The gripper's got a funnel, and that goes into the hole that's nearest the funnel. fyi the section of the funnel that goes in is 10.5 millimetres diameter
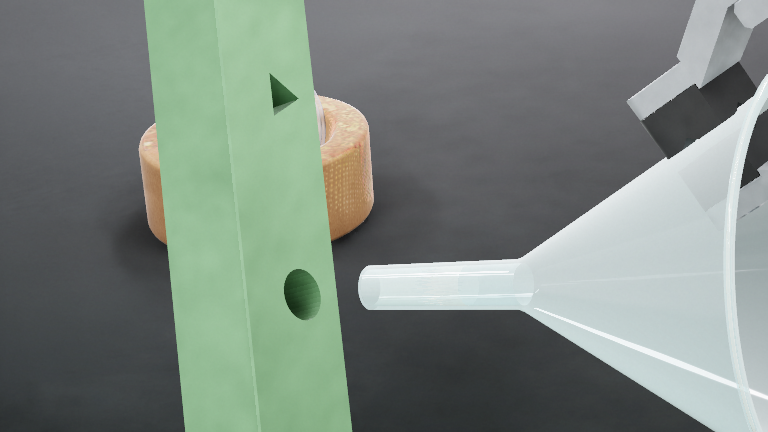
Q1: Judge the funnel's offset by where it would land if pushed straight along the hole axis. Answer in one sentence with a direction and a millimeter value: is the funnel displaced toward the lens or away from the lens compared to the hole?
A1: It is displaced 1.4 mm toward the lens.
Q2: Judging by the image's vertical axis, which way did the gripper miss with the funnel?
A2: Down
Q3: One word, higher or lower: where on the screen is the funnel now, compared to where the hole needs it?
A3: lower
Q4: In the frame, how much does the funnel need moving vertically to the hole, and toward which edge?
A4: 2.6 mm, toward the top edge
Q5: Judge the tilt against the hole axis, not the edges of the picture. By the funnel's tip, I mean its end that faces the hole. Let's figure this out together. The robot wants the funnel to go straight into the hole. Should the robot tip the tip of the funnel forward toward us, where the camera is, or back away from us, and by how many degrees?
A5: Back away from us, 6 degrees.
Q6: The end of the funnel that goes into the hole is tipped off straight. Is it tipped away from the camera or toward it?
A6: toward
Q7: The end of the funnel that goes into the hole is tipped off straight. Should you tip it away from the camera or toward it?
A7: away
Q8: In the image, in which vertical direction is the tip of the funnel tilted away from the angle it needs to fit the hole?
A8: Up
